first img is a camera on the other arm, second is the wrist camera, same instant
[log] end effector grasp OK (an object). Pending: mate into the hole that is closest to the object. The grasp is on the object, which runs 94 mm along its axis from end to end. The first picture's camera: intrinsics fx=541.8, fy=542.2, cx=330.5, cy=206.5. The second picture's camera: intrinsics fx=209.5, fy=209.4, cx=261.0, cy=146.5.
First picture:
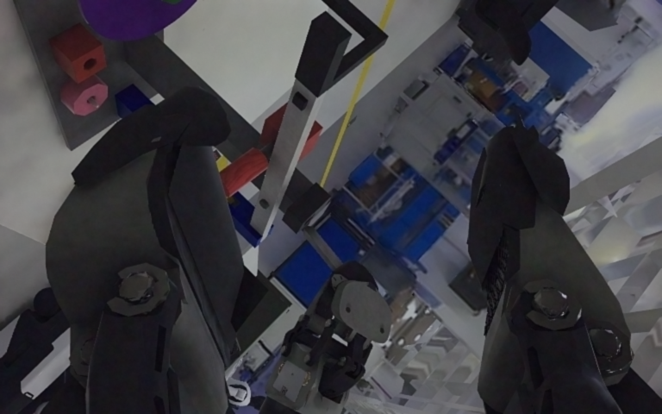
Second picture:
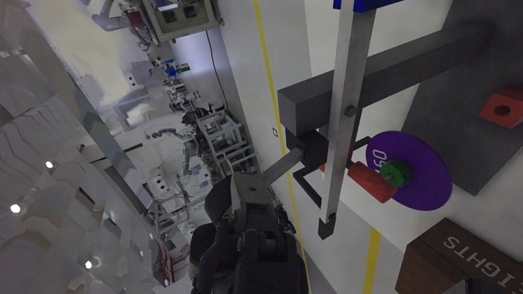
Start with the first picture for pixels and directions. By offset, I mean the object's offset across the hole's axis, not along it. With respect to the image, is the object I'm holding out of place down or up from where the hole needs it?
down
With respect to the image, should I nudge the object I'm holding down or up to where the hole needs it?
up
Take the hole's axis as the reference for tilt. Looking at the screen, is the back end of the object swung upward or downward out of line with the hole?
downward
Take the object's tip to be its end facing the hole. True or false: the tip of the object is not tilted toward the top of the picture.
False
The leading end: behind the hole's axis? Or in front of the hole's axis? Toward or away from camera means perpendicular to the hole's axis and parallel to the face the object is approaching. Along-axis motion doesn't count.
Behind
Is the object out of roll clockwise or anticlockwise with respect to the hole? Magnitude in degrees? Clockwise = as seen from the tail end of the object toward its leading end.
5° clockwise
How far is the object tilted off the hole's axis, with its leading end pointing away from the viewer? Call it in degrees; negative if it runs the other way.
+10
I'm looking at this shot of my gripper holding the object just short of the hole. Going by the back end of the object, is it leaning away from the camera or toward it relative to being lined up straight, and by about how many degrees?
Toward the camera, 10°
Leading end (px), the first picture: (305, 228)
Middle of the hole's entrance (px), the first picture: (309, 219)
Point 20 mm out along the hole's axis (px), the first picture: (324, 234)
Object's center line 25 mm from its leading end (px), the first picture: (322, 247)
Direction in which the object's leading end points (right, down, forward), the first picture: [-0.62, -0.73, 0.27]
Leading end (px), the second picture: (302, 150)
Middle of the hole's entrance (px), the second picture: (300, 152)
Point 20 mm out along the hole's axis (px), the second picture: (282, 160)
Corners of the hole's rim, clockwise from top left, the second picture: (296, 143), (304, 151), (304, 160), (297, 152)
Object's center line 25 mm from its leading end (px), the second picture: (280, 167)
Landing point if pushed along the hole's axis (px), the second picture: (304, 149)
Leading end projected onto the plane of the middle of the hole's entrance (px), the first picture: (303, 226)
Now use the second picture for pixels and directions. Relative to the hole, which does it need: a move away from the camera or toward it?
away
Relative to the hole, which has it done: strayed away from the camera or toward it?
toward
